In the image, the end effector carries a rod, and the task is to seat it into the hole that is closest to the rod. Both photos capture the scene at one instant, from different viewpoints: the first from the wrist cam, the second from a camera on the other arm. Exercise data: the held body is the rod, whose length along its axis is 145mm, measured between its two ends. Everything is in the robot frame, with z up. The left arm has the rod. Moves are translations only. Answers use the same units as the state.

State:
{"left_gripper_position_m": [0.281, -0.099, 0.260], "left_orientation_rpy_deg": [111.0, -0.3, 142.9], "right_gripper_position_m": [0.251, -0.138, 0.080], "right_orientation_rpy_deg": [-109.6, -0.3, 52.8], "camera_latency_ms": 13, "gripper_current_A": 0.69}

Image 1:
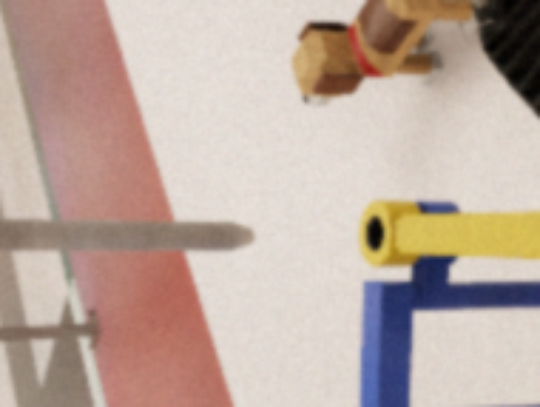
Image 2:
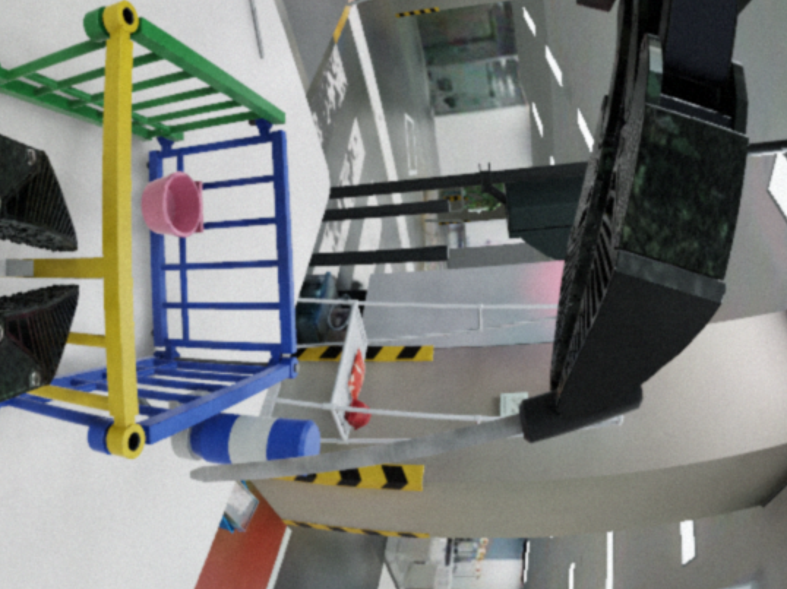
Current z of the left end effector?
0.260
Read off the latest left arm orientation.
[111.0, -0.3, 142.9]
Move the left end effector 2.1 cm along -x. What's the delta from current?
[-0.021, 0.000, 0.000]
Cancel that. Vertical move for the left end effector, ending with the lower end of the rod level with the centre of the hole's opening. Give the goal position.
[0.281, -0.099, 0.235]
